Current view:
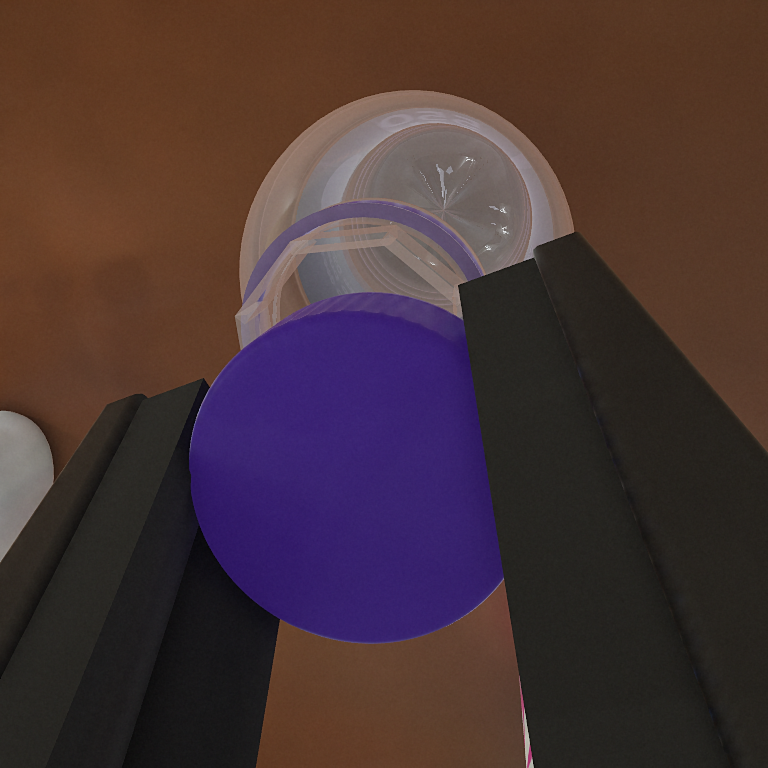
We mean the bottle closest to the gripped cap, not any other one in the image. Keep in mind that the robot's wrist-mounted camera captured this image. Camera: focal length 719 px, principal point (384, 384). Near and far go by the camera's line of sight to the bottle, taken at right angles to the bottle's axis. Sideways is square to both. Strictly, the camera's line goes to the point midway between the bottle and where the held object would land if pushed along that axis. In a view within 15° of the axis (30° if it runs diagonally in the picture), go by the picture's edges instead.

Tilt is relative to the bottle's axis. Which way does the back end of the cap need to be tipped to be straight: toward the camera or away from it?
The back end needs to be tipped away from the camera.
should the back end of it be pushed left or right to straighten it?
right
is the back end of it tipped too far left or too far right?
left
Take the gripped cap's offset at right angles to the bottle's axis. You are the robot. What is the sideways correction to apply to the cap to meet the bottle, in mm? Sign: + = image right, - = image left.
-6.4 mm
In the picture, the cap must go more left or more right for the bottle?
More left
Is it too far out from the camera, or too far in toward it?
Too far out from the camera, 6.3 mm.
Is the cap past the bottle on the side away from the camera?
Yes
